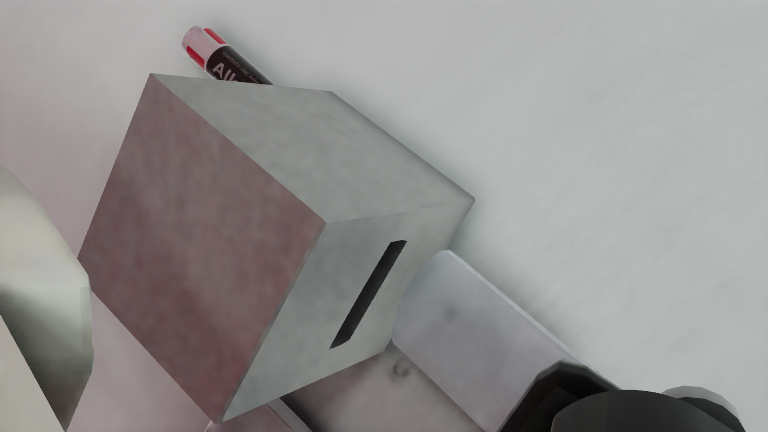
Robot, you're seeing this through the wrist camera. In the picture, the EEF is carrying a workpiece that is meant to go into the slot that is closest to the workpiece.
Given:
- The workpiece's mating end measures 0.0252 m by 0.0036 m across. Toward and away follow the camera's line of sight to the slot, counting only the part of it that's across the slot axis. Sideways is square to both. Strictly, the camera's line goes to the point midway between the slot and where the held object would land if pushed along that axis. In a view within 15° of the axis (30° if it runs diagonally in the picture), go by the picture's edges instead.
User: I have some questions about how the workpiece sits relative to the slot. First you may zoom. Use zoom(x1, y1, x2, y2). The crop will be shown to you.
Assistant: zoom(230, 130, 530, 430)
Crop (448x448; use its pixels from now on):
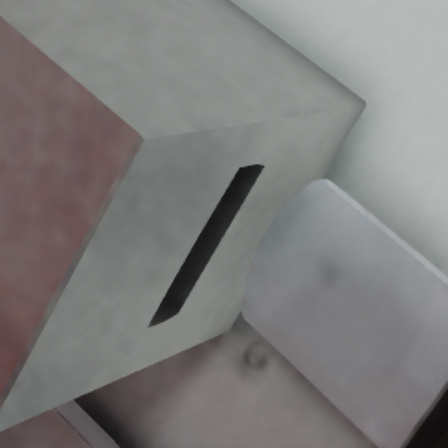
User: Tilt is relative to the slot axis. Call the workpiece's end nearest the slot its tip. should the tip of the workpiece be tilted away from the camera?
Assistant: no
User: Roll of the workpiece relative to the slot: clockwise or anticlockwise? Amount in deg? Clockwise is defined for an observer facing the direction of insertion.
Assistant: Anticlockwise, 2.5 deg
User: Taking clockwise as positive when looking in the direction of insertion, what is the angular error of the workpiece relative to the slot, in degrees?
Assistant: -2.5°
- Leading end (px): (268, 235)
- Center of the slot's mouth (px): (205, 246)
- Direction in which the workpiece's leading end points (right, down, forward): [-0.68, -0.57, 0.46]
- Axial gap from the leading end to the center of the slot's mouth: 6.4 mm
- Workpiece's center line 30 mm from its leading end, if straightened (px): (433, 374)
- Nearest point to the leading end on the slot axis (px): (236, 274)
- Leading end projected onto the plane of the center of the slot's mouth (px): (236, 208)
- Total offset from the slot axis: 7.1 mm
